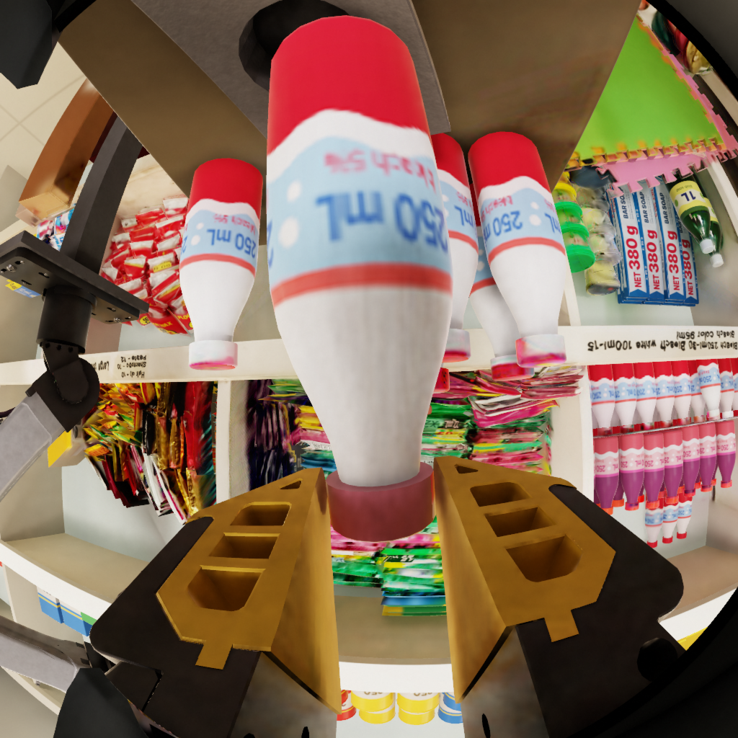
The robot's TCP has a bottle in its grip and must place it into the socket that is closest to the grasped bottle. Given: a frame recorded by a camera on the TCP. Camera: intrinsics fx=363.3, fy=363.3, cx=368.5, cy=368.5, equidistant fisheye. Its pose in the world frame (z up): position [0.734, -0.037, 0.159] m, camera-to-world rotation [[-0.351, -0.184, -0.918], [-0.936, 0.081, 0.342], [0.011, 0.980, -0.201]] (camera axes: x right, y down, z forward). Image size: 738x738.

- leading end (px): (341,64)
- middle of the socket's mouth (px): (302,52)
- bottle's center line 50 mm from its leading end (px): (352,183)
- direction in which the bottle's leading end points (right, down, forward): [-0.09, -1.00, 0.01]
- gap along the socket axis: 13 mm
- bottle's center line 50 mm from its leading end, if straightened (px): (335,162)
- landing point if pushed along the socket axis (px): (343,47)
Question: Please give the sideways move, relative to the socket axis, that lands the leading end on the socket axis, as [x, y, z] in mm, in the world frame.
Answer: [3.8, 14.0, 0.0]
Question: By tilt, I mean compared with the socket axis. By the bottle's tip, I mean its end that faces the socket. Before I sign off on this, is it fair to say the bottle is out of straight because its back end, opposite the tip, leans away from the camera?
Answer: Yes
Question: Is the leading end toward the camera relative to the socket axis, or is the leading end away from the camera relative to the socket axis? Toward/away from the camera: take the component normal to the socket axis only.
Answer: toward
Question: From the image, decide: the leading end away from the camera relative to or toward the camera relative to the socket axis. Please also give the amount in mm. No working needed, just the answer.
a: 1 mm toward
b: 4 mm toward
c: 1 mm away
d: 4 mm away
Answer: b
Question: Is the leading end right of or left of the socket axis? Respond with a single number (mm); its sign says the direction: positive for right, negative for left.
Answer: 14
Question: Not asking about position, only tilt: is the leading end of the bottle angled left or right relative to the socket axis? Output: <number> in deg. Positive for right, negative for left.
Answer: -7
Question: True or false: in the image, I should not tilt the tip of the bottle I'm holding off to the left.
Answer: True
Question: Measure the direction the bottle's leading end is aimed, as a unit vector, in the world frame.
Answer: [0.21, 0.01, -0.98]
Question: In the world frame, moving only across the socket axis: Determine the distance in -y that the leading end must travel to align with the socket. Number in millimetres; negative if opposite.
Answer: -14
